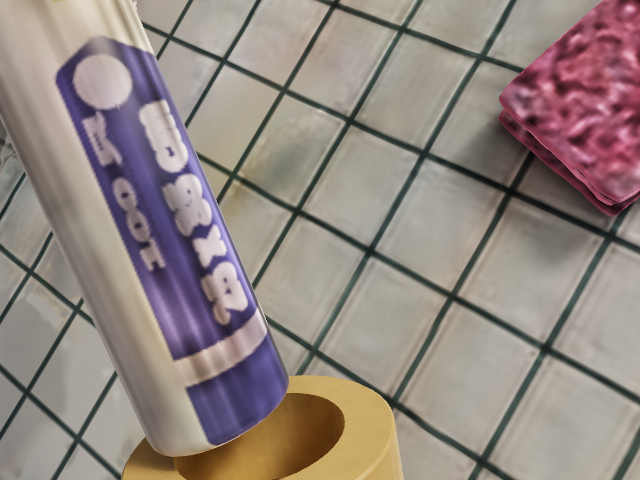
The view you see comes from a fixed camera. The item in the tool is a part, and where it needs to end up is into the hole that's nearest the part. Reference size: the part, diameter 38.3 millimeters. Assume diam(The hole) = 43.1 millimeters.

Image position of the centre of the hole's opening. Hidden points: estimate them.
(260, 433)
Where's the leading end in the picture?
(225, 415)
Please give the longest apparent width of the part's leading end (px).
148 px
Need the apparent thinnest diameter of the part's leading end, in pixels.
51 px
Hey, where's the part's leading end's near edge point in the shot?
(228, 446)
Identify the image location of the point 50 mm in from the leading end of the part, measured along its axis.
(148, 238)
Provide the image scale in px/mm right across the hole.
4.0
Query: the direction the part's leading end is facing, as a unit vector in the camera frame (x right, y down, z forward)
[0.36, 0.92, 0.12]
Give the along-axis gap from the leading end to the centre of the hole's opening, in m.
0.0039 m
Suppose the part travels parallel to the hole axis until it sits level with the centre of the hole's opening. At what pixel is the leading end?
(228, 429)
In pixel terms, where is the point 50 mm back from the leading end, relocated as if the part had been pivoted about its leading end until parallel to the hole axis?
(187, 228)
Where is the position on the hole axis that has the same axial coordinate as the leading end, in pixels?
(257, 418)
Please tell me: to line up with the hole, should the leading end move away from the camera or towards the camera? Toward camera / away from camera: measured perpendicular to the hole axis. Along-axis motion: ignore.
towards
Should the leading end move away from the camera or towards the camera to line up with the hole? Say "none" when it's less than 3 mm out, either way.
towards
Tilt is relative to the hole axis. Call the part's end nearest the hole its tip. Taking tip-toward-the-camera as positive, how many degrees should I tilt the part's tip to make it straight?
-4 degrees
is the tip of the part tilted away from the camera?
no
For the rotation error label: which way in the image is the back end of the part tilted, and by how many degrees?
Left, 11°
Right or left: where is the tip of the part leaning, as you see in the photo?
right
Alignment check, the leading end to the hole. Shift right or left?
right
